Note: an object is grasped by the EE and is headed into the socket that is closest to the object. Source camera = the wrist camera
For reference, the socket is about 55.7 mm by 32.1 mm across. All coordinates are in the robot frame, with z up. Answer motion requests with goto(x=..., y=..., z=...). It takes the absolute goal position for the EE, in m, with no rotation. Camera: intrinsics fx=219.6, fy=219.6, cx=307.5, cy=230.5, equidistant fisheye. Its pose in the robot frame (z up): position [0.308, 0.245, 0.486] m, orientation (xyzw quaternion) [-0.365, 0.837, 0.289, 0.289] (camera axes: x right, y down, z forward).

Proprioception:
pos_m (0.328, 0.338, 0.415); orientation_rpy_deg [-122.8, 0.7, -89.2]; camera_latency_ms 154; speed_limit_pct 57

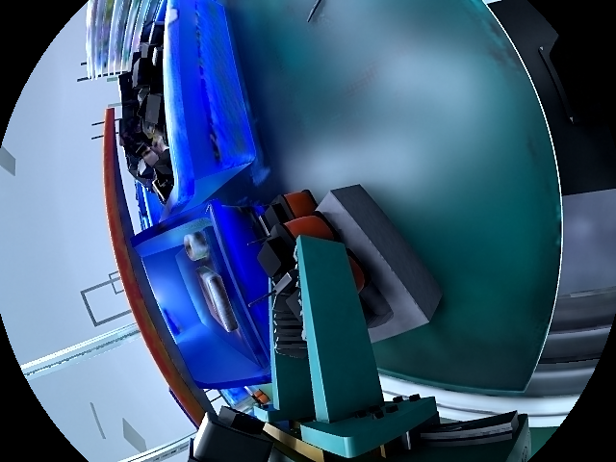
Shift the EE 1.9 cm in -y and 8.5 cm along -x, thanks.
goto(x=0.243, y=0.319, z=0.415)
